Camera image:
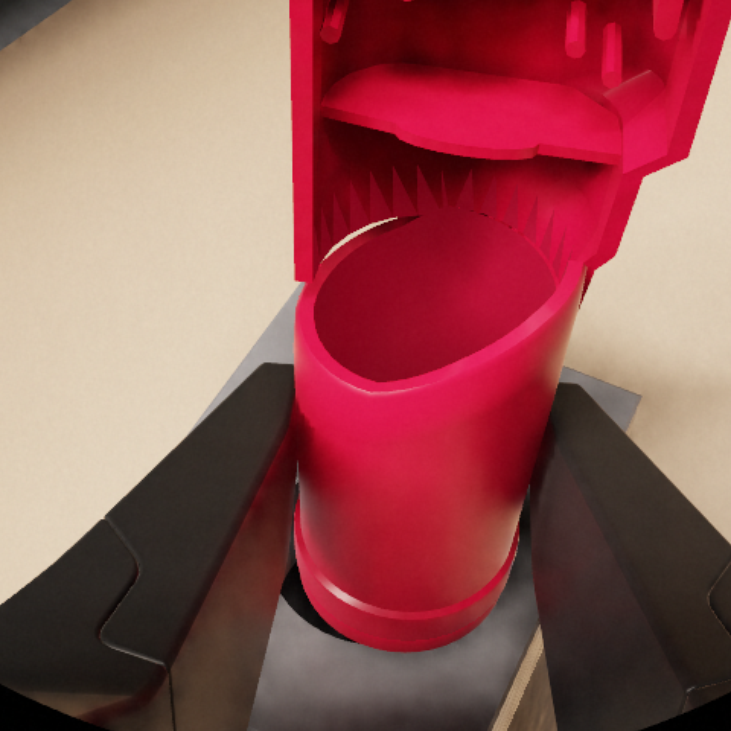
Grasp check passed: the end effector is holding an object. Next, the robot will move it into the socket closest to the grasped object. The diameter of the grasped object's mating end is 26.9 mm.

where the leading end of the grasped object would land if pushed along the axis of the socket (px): (402, 563)
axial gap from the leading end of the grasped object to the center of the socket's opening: 1 mm
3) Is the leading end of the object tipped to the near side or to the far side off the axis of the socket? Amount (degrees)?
0°
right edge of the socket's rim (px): (492, 549)
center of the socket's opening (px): (380, 543)
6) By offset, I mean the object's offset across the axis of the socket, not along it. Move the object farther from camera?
Yes
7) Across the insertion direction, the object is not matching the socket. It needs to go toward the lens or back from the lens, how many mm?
Back from the lens, 3 mm.
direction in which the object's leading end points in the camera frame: [-0.10, 0.59, 0.80]
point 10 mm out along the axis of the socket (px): (382, 500)
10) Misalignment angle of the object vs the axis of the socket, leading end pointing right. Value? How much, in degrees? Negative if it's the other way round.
-1
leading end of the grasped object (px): (402, 560)
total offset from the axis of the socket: 4 mm
